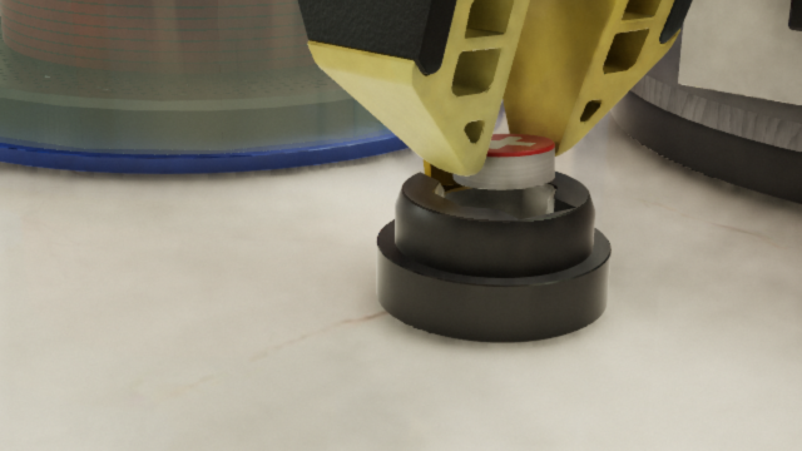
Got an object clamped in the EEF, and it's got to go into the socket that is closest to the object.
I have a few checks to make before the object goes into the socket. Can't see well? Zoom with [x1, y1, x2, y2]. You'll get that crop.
[360, 80, 610, 330]
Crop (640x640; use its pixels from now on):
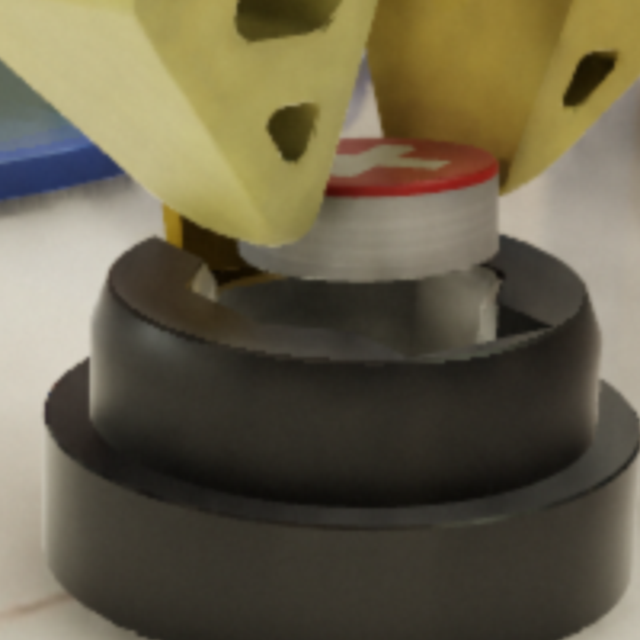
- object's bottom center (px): (368, 253)
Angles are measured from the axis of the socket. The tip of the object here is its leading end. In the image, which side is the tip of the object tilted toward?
Right
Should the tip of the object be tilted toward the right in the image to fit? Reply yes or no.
no
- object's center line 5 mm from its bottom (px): (367, 195)
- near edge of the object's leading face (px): (366, 282)
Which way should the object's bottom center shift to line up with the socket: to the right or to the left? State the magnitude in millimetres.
0.5 mm left
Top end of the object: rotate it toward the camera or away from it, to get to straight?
Toward
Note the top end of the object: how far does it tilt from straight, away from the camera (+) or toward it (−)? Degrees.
5.5°
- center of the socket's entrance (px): (360, 285)
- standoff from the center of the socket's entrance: 3.0 mm
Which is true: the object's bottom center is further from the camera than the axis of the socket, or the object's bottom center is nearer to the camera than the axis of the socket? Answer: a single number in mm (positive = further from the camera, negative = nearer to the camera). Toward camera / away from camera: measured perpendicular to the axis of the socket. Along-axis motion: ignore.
-0.1
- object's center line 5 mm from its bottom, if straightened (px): (370, 196)
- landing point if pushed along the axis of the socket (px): (366, 286)
